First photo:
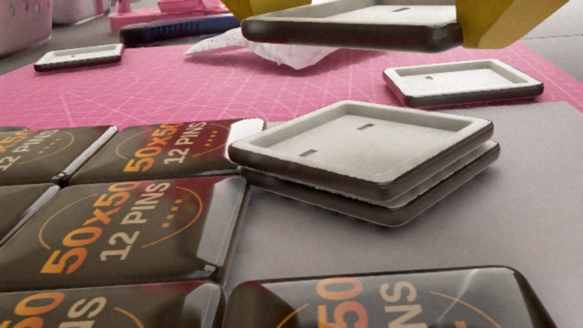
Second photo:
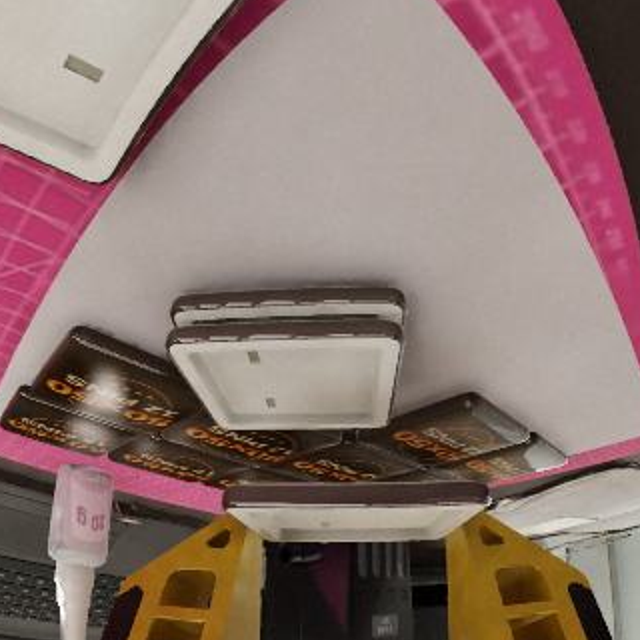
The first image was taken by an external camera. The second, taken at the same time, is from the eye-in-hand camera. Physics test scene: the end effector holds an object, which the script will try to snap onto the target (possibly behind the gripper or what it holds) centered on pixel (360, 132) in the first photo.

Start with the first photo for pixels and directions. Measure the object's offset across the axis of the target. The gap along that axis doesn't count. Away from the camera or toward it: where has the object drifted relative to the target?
Toward it
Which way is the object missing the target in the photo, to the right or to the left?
It's missing it to the right.
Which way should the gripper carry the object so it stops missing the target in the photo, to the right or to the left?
It should carry it to the left.
